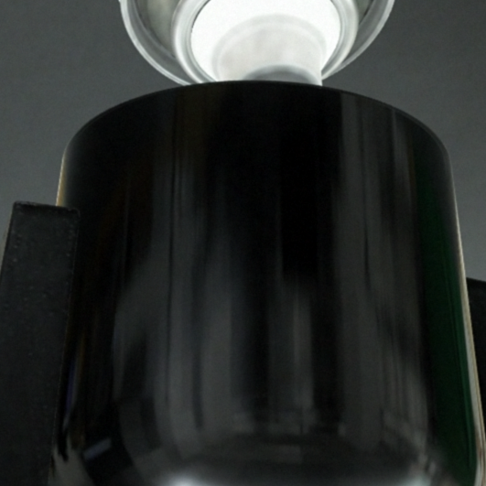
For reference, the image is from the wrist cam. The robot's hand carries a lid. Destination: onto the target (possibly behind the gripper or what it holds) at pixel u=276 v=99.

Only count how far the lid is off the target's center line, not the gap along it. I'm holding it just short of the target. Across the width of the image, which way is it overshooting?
To the left.
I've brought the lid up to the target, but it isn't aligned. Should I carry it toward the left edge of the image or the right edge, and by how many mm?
The right edge, 5.1 mm
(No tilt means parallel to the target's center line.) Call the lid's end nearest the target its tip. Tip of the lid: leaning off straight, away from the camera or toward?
Toward
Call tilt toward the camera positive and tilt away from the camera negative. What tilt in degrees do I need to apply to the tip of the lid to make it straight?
-11°
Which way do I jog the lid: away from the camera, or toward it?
away
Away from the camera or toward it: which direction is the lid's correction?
Away from the camera.
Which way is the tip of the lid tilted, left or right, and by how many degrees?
Right, 8 degrees
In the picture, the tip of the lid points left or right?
right
